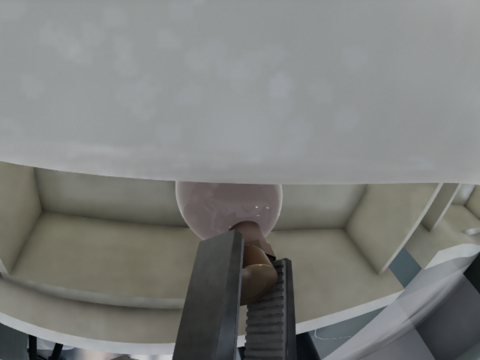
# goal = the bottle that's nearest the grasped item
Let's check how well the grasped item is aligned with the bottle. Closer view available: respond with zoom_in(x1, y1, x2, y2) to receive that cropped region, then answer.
zoom_in(160, 190, 310, 340)
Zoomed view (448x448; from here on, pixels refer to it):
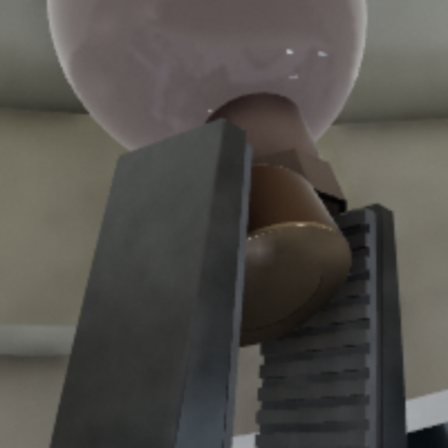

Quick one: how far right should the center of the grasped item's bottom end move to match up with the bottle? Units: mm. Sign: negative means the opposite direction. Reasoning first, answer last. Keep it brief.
Leading end at x=234, y=229, bottle at x=287, y=232
Gap along the axis ≈ 4.1 mm
Pushed straight on, it lands at x=229, y=210
Its miss has a component of 49.1 px left
Scale that way ≈ 5.72 px/mm
Offset = 49.1 / 5.72 = 8.6 mm
Answer: 8.6

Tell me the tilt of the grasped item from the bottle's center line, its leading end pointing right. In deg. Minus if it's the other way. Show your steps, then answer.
Leading end at x=234, y=229
10 mm back along its center line: x=256, y=272
If it were straight, that would be at x=249, y=277
The difference has a component of 8.4 px right
At about 6.41 px/mm, that's 8.4 / 6.41 = 1.3 mm
Its rear end leans asin(1.3 / 10) = 7° that way, so its leading end points left
Answer: -7

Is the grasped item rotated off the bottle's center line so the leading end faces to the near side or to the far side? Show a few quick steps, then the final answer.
Leading end at x=234, y=229
10 mm back along its center line: x=256, y=272
If it were straight, that would be at x=249, y=277
The difference has a component of 1.8 px to the near side
At about 3.39 px/mm, that's 1.8 / 3.39 = 0.5 mm
Its rear end leans asin(0.5 / 10) = 3° that way, so its leading end points to the far side
Answer: Far side

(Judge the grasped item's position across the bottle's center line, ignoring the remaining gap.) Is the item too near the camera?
Yes

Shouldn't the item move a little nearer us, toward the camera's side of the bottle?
No
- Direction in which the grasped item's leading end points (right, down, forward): [-0.34, -0.43, 0.84]
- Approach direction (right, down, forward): [-0.23, -0.51, 0.83]
